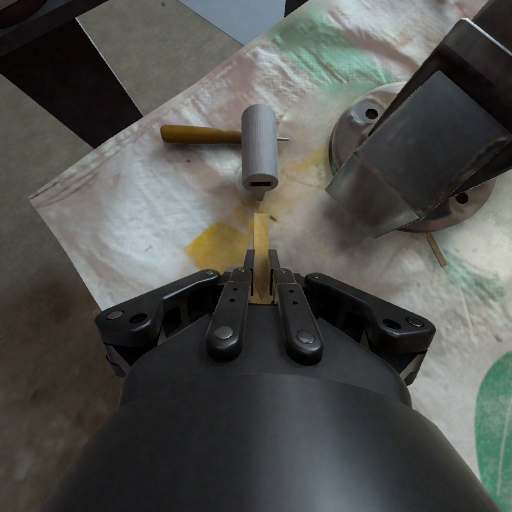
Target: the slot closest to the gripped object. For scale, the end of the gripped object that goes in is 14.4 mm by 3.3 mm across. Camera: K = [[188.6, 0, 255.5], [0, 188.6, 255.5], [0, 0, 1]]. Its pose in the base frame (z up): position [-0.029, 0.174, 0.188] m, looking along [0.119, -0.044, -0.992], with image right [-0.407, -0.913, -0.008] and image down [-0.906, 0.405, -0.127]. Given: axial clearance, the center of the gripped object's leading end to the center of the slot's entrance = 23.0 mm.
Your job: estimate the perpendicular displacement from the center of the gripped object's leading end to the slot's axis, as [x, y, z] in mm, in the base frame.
[-0.1, -0.2, 9.4]
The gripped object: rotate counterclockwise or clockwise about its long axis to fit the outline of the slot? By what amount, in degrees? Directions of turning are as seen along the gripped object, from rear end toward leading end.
Unclear from this view: probably between 5.0 deg counterclockwise and 33.0 deg counterclockwise. A closer look or another angle would help.
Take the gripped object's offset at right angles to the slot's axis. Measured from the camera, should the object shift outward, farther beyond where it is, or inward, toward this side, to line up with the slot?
Inward
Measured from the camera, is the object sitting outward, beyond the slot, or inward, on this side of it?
Outward
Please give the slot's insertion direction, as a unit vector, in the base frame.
[0.92, -0.39, 0.00]
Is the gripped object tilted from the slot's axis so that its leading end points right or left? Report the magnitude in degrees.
Right, 0.8 deg
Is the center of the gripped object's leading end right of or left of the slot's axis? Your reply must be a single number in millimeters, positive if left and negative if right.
0.4
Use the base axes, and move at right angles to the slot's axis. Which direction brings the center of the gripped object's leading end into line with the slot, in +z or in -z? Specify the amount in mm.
+z, 9.4 mm
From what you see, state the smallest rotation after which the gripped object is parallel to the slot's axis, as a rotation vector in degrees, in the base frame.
[0, -1, 1]
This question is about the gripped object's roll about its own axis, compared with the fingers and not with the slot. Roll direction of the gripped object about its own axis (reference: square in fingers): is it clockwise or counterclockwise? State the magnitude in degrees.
Unclear from this view: somewhere between 40.0 deg clockwise and 11.0 deg clockwise. A closer look or another angle would help.
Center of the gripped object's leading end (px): x=260, y=213
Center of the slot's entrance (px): x=260, y=184
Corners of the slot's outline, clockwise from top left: x=249, y=182, x=271, y=181, x=270, y=185, x=250, y=186
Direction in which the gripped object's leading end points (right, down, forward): [-0.01, -0.99, 0.15]
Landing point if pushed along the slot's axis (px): x=260, y=189
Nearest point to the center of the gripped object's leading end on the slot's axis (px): x=261, y=209
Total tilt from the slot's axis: 1.5 deg
